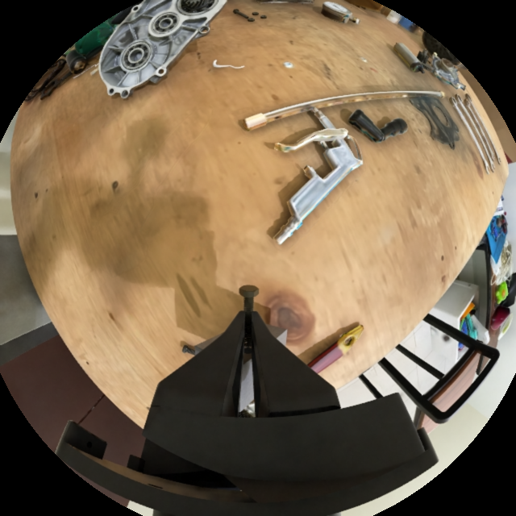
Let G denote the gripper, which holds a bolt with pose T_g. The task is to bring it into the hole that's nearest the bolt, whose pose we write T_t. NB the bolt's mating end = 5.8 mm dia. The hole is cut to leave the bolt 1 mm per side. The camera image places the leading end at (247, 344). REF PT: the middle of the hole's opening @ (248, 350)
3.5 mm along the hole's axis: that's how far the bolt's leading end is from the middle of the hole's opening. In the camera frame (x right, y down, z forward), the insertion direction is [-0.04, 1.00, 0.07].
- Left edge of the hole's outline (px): (241, 350)
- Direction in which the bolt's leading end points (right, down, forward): [-0.04, 0.97, 0.22]
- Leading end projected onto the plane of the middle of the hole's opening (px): (247, 349)
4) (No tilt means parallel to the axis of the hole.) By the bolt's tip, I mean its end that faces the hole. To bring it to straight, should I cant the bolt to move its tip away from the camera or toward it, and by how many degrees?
Tip toward the camera, 9°
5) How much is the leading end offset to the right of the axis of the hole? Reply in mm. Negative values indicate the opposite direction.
-0.2
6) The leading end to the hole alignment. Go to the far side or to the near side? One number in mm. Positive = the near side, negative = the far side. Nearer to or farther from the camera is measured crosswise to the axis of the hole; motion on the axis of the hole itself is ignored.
1.6
